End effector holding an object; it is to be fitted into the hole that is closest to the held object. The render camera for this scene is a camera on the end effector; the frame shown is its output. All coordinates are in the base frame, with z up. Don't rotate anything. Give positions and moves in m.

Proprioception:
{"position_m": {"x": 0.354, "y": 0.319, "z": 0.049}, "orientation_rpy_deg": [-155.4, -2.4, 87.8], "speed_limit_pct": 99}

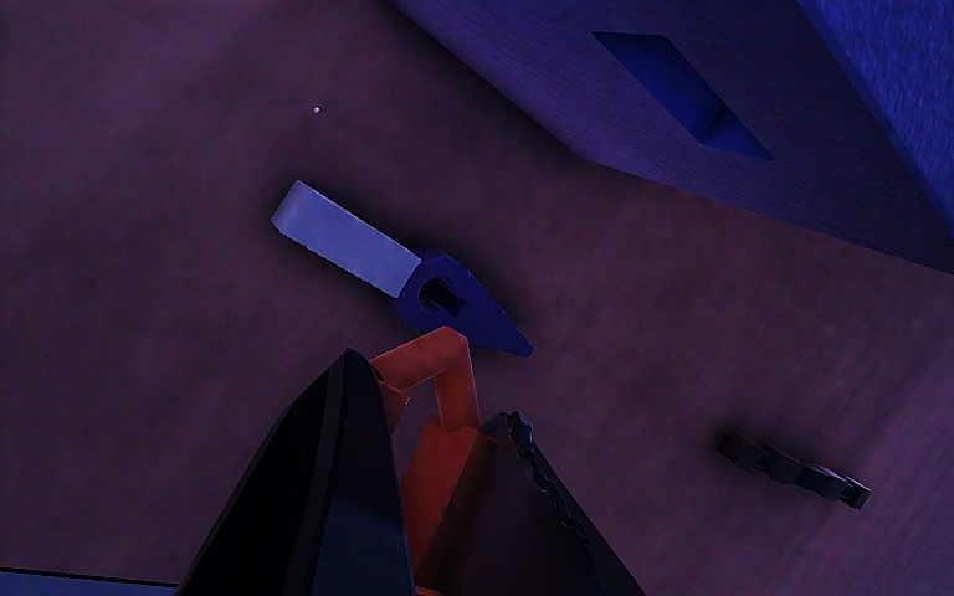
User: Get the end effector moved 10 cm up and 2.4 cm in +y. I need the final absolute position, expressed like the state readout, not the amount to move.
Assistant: {"x": 0.354, "y": 0.343, "z": 0.149}
